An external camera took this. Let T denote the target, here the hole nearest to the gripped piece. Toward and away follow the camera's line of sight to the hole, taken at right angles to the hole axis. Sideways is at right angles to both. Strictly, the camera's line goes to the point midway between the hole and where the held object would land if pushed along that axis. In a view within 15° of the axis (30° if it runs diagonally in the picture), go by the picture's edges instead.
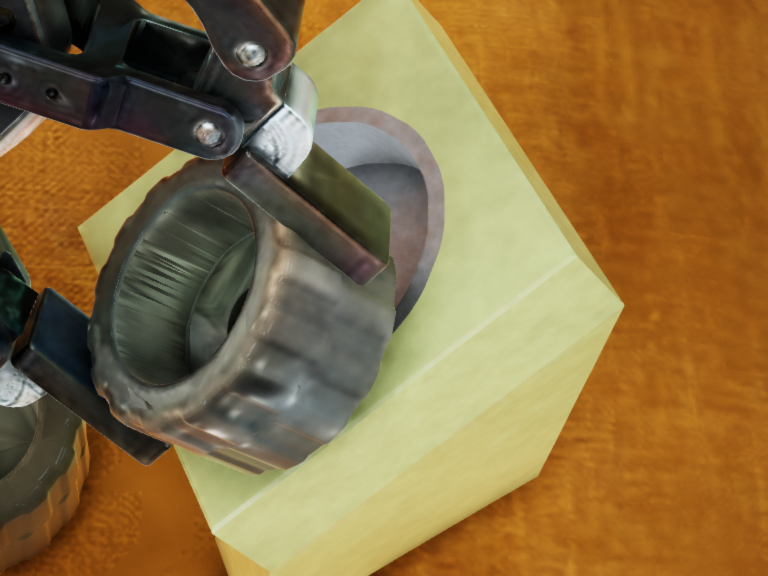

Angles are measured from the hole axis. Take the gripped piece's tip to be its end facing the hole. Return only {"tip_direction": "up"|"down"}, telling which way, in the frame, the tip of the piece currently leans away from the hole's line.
{"tip_direction": "up"}
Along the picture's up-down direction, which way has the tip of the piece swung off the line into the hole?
Upward
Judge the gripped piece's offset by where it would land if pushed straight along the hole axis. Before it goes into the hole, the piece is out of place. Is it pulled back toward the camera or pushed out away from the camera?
Pulled back
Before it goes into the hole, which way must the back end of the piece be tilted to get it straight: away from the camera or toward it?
The back end must be tilted 6° toward the camera.
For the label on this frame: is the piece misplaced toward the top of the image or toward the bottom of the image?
Bottom
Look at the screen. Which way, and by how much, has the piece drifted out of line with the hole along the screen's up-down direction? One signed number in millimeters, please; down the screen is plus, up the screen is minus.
+15 mm
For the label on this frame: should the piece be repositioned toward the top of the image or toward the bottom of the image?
Top
